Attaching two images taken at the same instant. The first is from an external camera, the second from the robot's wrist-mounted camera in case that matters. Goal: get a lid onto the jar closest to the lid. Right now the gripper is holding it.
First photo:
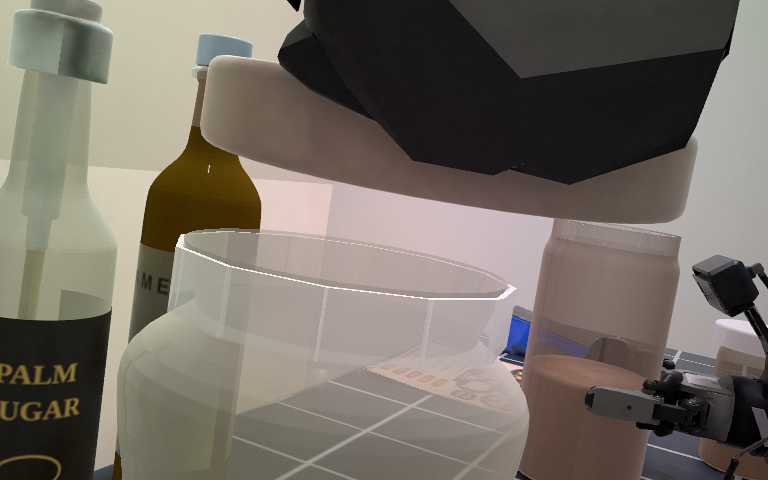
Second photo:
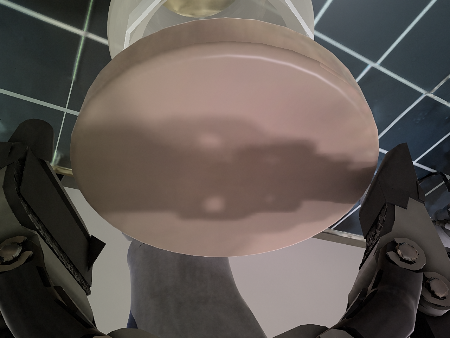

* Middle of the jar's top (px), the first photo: [347, 260]
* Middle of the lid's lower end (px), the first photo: [437, 172]
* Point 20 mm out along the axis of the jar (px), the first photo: [360, 174]
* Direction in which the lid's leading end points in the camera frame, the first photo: [-0.16, 0.97, 0.19]
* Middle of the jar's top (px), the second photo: [220, 82]
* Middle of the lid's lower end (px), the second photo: [224, 153]
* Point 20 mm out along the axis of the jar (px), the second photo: [225, 112]
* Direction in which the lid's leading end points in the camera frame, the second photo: [-0.03, -0.73, 0.68]
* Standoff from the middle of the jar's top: 23 mm
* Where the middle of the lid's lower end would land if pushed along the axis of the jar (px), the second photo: [218, 116]
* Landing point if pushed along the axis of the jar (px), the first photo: [421, 271]

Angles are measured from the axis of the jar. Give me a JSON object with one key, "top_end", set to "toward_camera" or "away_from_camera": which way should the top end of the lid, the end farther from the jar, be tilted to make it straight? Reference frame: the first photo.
{"top_end": "away_from_camera"}

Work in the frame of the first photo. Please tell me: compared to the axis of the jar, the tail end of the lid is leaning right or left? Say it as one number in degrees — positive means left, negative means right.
-1

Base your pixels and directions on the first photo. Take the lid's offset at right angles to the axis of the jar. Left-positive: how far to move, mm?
17 mm

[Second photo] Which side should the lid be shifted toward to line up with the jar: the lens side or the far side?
the lens side

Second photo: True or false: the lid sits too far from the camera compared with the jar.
True

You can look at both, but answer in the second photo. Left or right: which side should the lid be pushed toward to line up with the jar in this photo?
right

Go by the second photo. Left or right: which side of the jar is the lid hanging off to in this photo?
left
